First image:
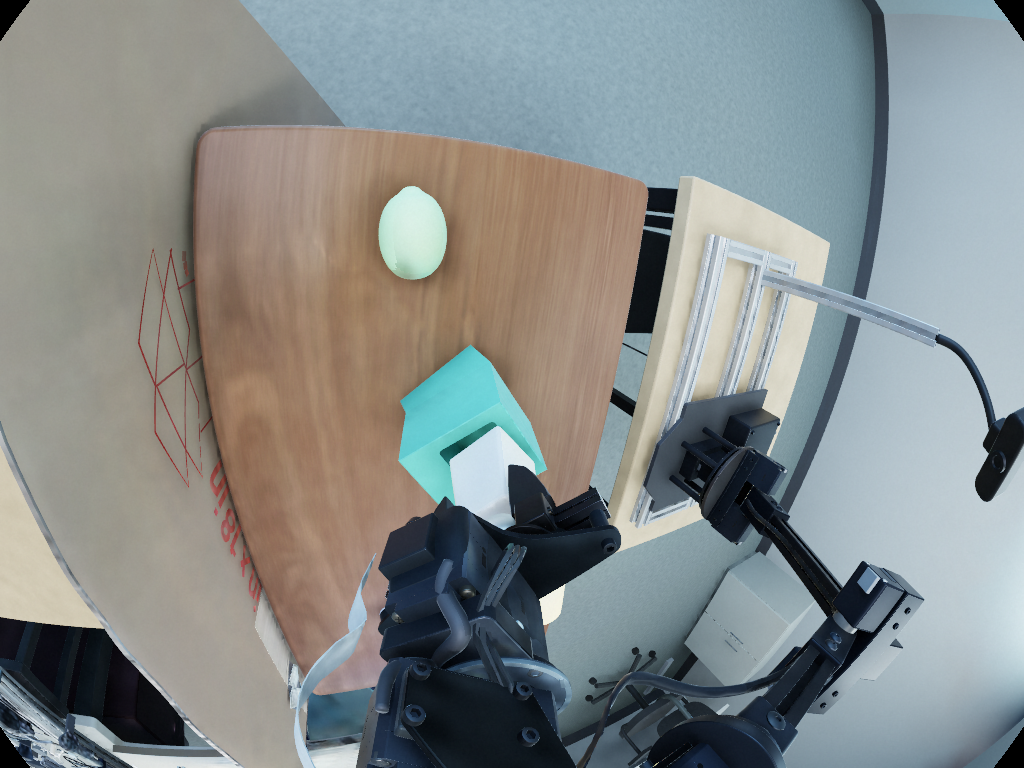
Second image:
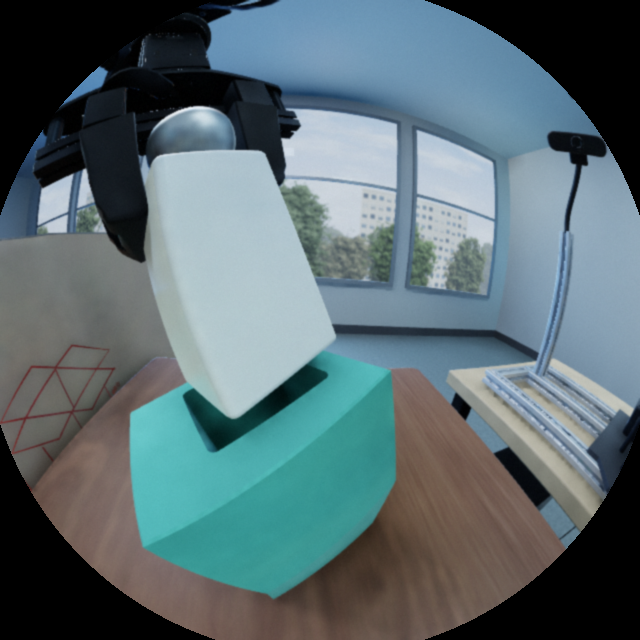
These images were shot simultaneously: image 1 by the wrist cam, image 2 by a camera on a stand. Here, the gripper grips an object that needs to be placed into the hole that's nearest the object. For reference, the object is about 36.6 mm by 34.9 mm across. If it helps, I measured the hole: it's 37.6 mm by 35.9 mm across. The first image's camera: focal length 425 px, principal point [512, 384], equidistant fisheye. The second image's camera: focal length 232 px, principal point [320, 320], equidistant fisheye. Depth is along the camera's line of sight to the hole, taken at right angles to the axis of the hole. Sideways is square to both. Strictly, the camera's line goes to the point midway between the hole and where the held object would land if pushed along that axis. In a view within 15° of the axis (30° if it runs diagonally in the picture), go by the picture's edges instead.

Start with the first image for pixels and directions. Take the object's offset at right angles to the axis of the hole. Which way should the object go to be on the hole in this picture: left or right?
left
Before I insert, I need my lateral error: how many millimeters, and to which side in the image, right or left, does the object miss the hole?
5.6 mm, right
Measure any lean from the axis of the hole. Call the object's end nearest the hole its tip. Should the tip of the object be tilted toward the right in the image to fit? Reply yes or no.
no
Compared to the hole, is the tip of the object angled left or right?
Right.
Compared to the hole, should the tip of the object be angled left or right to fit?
Left.
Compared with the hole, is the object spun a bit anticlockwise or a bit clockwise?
anticlockwise
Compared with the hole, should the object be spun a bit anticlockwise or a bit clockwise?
clockwise
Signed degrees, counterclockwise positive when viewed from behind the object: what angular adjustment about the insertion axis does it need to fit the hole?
-7.8
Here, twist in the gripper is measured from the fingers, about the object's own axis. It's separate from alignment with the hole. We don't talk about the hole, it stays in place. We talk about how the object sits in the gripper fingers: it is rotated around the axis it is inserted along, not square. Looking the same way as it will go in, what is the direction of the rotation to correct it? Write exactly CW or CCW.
CW
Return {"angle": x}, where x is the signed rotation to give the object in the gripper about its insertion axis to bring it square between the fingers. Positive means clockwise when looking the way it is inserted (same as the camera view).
{"angle": 9.1}
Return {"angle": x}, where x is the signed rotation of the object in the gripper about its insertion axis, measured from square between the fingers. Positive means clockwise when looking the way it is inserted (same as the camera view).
{"angle": -9.1}
